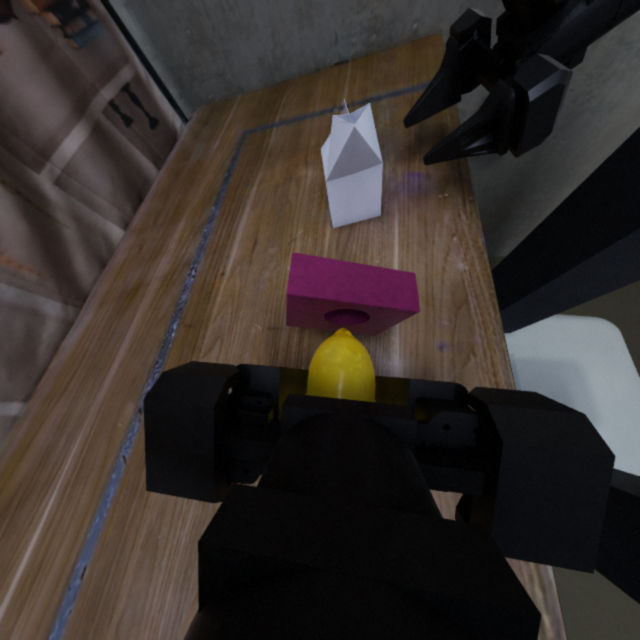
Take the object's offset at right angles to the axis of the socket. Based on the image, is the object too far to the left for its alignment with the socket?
Yes
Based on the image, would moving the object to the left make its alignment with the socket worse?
Yes
